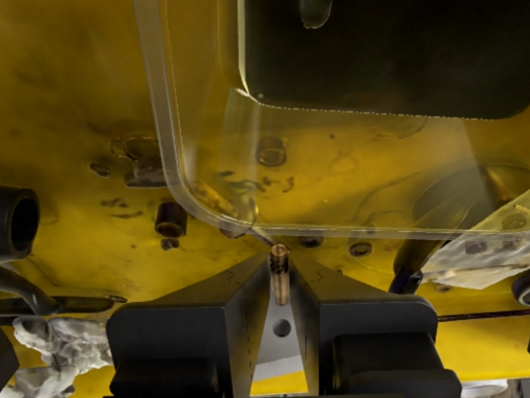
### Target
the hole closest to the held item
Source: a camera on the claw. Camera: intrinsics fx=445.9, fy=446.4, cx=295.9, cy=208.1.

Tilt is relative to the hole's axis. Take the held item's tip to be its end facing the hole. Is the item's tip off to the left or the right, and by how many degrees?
The right, 2°
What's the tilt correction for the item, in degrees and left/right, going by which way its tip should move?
2° left
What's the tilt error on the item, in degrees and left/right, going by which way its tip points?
2° right
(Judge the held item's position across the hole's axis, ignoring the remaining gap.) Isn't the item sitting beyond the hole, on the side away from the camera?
Yes
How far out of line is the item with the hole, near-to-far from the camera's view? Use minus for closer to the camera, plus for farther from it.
+8 mm
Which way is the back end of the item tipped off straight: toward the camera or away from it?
The back end is tipped away from the camera.
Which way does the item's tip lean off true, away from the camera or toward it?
Toward
